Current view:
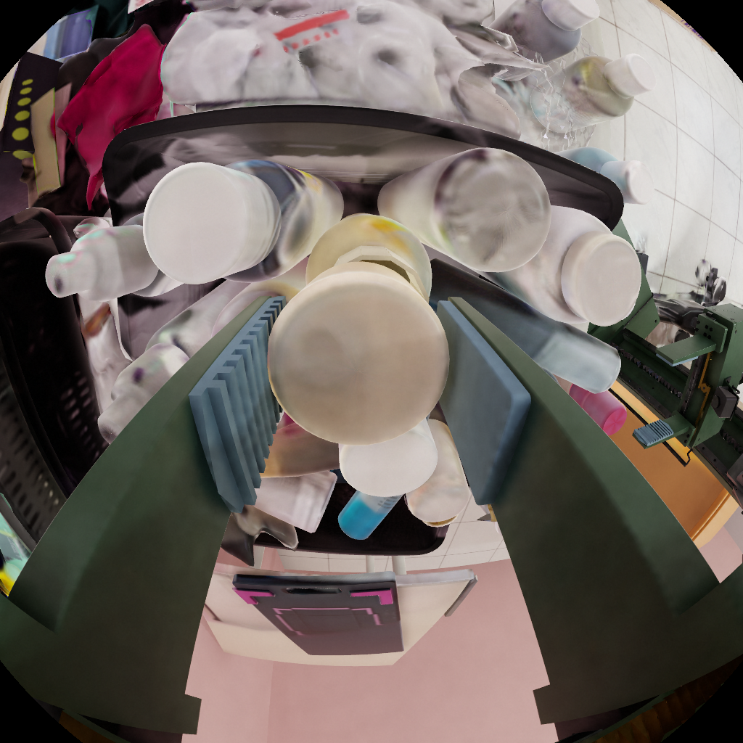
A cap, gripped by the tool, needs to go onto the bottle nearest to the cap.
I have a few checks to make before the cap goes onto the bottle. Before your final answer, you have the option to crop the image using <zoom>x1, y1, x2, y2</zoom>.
<zoom>250, 150, 490, 390</zoom>
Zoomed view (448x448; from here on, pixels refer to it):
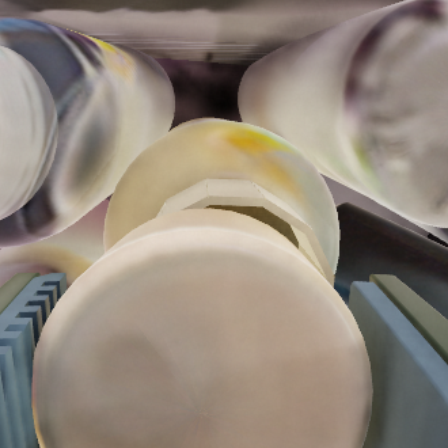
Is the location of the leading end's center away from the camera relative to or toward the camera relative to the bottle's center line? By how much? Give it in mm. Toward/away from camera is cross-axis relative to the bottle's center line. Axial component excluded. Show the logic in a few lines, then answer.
Leading end at (204, 334), bottle at (232, 298)
Gap along the axis ≈ 4.3 mm
Pushed straight on, it lands at (204, 325)
Its miss has a component of 24.1 px away from the camera
Scale that way ≈ 5.82 px/mm
Offset = 24.1 / 5.82 = 4.1 mm
Answer: away, 4.1 mm
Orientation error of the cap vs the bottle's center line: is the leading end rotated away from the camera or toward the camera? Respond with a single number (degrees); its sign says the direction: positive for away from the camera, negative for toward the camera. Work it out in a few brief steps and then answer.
Leading end at (204, 334)
30 mm back along its center line: (205, 405)
If it were straight, that would be at (207, 426)
The difference has a component of 20.5 px toward the camera
At about 7.92 px/mm, that's 20.5 / 7.92 = 2.6 mm
Its rear end leans asin(2.6 / 30) = 5° that way, so its leading end points away from the camera
Answer: 5
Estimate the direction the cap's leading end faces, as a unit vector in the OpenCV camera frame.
[-0.04, -0.39, 0.92]
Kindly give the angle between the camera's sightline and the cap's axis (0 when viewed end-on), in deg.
15°
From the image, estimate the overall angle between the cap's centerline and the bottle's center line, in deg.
5°
